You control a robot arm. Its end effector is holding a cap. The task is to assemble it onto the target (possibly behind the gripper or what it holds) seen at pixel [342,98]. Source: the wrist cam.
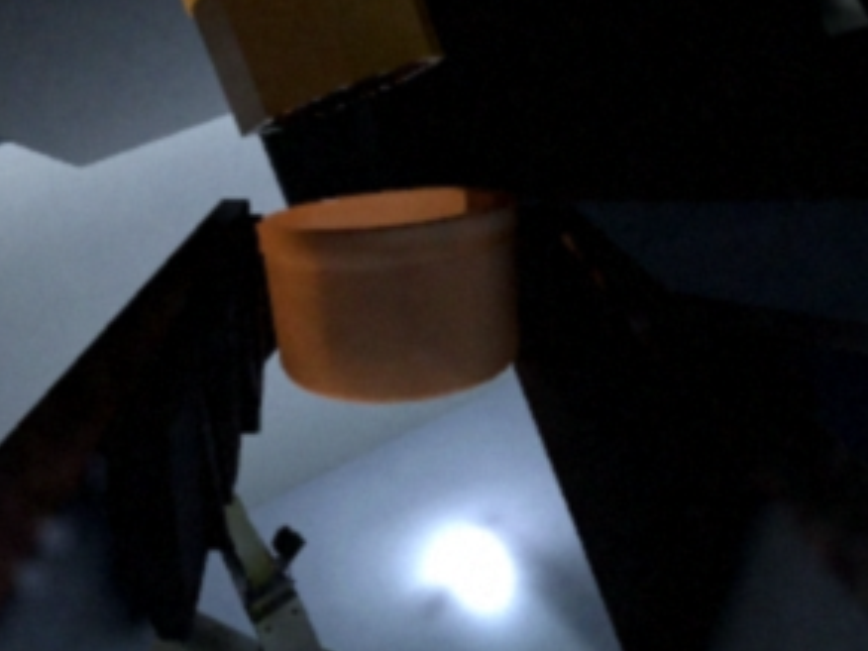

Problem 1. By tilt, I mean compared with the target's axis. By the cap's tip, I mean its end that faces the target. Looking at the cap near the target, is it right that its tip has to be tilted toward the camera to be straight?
No
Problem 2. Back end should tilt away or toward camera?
toward
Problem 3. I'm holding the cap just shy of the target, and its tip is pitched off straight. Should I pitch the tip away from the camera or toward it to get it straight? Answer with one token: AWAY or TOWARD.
AWAY
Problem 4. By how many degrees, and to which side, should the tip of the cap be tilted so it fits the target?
14° to the left
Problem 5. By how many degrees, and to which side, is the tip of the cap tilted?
14° to the right
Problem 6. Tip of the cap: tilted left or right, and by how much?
Right by 14°
